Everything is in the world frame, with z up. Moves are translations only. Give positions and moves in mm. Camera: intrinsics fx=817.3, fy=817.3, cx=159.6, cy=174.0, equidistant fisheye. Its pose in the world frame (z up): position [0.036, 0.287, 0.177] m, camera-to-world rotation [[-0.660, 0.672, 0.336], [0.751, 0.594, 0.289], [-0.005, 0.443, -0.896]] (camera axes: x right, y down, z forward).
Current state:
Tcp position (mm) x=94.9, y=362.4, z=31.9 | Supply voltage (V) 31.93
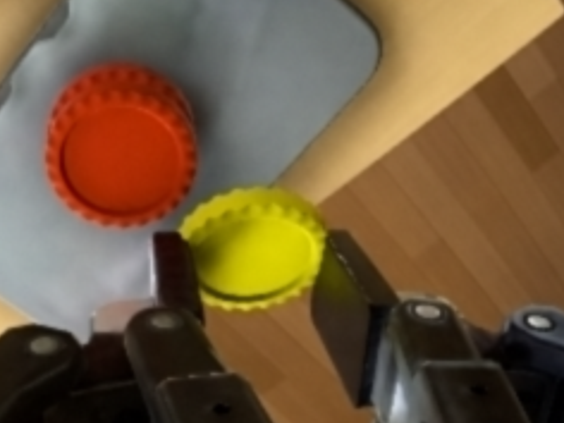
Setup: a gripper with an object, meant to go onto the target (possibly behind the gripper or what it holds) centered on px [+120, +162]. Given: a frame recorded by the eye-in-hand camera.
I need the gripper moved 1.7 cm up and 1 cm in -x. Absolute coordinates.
x=84.9, y=362.4, z=48.9

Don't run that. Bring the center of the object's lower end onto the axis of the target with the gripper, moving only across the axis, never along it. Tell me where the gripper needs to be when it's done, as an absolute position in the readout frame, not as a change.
x=102.2, y=332.8, z=31.9
